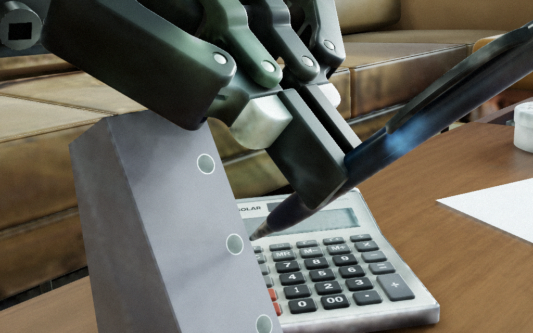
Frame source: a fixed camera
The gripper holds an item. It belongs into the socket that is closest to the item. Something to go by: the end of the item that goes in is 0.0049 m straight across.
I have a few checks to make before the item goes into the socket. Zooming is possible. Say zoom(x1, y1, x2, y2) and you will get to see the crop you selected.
zoom(210, 180, 330, 300)
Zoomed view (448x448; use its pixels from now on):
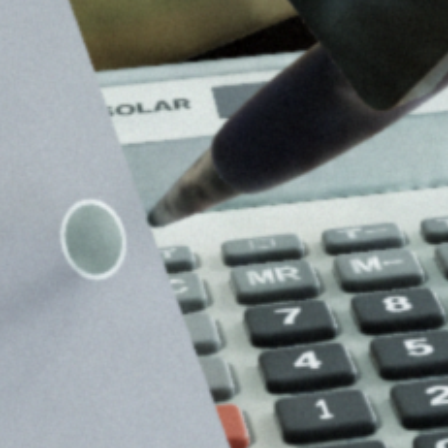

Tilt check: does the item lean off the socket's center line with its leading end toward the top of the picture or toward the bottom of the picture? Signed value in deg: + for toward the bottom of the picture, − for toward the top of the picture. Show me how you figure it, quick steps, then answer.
Leading end at (151, 221)
30 mm back along its center line: (311, 109)
If it were straight, that would be at (337, 170)
The difference has a component of 65.7 px toward the top of the picture
At about 10.16 px/mm, that's 65.7 / 10.16 = 6.5 mm
Its rear end leans asin(6.5 / 30) = 13° that way, so its leading end points toward the bottom of the picture
Answer: +13

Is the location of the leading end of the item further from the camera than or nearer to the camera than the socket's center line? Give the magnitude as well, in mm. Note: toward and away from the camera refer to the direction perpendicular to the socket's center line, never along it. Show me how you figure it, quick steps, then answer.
Leading end at (151, 221), socket at (93, 239)
Gap along the axis ≈ 2.5 mm
Pushed straight in, it lands at (137, 225)
Its miss has a component of 45.8 px further from the camera
Scale that way ≈ 7.21 px/mm
Offset = 45.8 / 7.21 = 6.4 mm
Answer: further, 6.4 mm

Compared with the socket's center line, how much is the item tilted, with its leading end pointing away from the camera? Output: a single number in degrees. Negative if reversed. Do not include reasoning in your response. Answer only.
+1
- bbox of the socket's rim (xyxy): [64, 204, 122, 274]
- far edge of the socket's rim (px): (120, 231)
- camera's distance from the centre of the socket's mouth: 22.5 cm
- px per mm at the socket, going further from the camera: 7.3
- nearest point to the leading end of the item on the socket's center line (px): (107, 235)
